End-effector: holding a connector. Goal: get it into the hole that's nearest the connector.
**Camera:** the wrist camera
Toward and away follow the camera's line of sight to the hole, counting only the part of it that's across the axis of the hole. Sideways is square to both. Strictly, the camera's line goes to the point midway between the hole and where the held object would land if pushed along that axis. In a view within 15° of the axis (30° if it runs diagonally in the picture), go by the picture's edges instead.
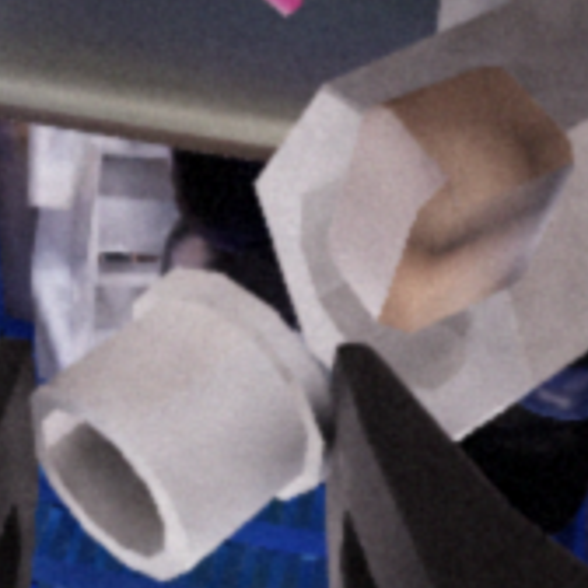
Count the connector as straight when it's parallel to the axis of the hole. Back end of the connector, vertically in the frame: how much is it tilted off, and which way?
9°, down
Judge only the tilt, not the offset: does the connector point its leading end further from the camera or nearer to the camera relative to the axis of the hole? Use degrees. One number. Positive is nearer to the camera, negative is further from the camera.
-4
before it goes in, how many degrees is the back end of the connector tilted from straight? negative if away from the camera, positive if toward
+4°
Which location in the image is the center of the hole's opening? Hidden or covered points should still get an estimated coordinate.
(379, 279)
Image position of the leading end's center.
(241, 378)
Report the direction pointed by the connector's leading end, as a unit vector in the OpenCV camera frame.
[0.70, -0.38, 0.61]
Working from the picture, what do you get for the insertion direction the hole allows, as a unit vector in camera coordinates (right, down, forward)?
[0.80, -0.29, 0.52]
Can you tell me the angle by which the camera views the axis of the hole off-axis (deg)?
57°
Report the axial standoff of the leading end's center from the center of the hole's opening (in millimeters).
18.3 mm
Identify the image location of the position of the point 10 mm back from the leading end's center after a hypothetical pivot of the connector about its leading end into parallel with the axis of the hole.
(151, 426)
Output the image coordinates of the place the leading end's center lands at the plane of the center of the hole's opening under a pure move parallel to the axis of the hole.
(388, 297)
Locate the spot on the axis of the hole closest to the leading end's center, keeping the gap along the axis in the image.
(231, 359)
